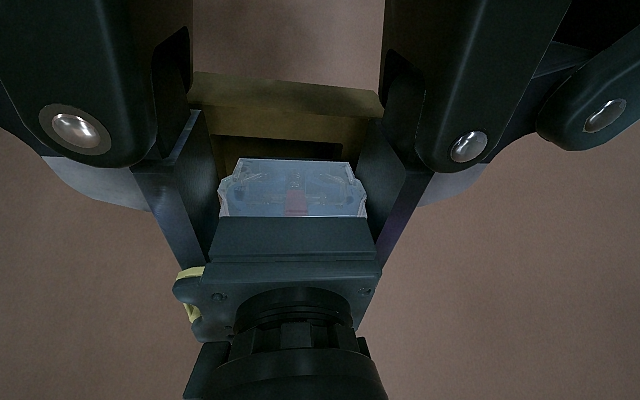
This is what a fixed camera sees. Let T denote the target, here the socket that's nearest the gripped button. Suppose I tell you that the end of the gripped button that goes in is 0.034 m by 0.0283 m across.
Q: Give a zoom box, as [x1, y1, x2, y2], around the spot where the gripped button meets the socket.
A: [110, 40, 470, 400]
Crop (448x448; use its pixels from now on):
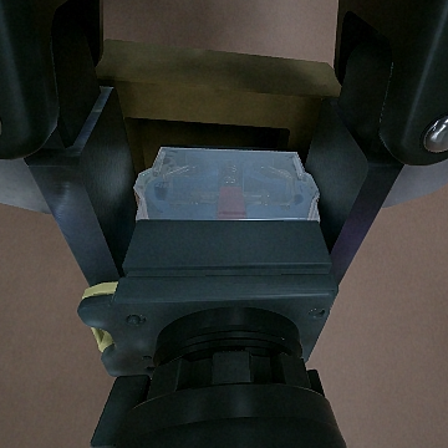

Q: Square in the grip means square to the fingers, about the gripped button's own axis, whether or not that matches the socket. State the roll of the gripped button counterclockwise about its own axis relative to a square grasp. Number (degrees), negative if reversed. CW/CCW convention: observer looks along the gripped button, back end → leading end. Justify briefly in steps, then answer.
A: Across its leading end, its midline runs from [168, 188] to [287, 190]
Square in the fingers, that would run from [168, 187] to [287, 191]
So it's rolled about 1° counterclockwise
So: +1

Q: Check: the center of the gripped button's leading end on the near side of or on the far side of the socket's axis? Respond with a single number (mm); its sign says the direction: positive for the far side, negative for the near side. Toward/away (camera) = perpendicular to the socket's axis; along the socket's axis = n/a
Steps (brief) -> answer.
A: Leading end at [229, 189], socket at [209, 180]
Gap along the axis ≈ 0.8 mm
Pushed straight in, it lands at [229, 187]
Its miss has a component of 6.9 px to the far side
Scale that way ≈ 2.96 px/mm
Offset = 6.9 / 2.96 = 2.3 mm
So: +2.3

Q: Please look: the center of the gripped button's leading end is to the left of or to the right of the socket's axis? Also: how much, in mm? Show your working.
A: Leading end at [229, 189], socket at [209, 180]
Gap along the axis ≈ 0.8 mm
Pushed straight in, it lands at [229, 187]
Its miss has a component of 20.3 px right
Scale that way ≈ 3.73 px/mm
Offset = 20.3 / 3.73 = 5.4 mm
So: 5.4 mm right
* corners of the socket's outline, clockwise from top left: [122, 116], [290, 128], [271, 225], [142, 222]
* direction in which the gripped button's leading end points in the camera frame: [-0.08, -0.64, 0.76]
